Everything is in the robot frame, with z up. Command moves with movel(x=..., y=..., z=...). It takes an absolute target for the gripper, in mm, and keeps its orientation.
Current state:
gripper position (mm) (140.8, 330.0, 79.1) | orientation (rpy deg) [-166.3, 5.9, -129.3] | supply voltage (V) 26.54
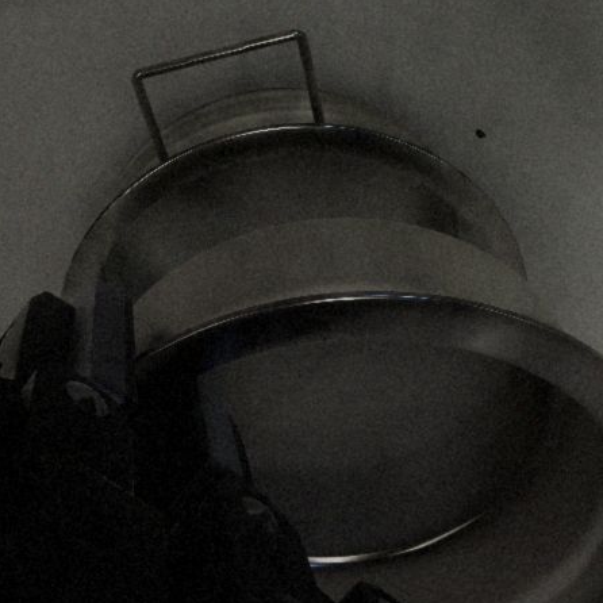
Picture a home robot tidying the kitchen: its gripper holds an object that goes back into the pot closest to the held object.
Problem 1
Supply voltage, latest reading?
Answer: 26.54 V
